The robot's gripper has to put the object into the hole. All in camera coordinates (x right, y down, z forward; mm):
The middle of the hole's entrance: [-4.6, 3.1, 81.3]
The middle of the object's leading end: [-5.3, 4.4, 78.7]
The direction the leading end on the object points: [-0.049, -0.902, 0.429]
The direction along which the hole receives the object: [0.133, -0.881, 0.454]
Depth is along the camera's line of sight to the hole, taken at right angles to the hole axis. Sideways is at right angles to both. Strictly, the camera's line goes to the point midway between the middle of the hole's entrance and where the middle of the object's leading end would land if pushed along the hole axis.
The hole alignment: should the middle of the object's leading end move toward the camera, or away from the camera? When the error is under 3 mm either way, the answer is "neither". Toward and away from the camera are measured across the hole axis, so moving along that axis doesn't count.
neither

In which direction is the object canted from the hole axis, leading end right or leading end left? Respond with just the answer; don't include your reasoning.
Left

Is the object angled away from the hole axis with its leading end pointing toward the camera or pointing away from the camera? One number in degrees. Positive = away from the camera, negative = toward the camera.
-0.5

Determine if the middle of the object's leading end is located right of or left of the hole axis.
Left
